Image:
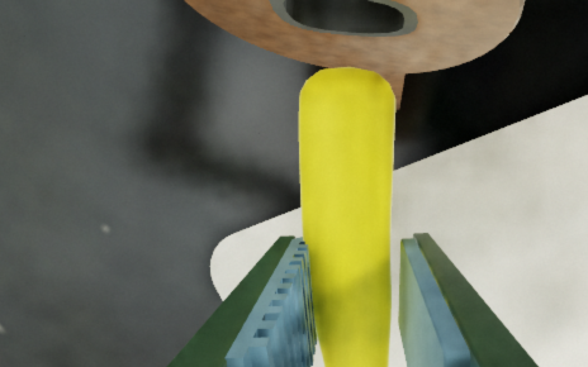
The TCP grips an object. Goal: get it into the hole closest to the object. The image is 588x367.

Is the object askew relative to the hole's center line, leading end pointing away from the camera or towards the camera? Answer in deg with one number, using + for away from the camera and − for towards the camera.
2
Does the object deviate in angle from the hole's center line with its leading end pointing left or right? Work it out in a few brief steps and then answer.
Leading end at (341, 67)
50 mm back along its center line: (356, 310)
If it were straight, that would be at (324, 307)
The difference has a component of 31.6 px right
At about 4.22 px/mm, that's 31.6 / 4.22 = 7.5 mm
Its back end leans asin(7.5 / 50) = 9° that way, so its leading end points left
Final answer: Left
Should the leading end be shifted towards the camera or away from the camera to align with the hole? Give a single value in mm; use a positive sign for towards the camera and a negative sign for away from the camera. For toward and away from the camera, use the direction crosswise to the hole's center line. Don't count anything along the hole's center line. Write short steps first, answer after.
Leading end at (341, 67), hole at (344, 16)
Gap along the axis ≈ 8.3 mm
Pushed straight in, it lands at (345, 17)
Its miss has a component of 1.1 px away from the camera
Scale that way ≈ 2.5 px/mm
Offset = 1.1 / 2.5 = 0.4 mm
Final answer: 0.4
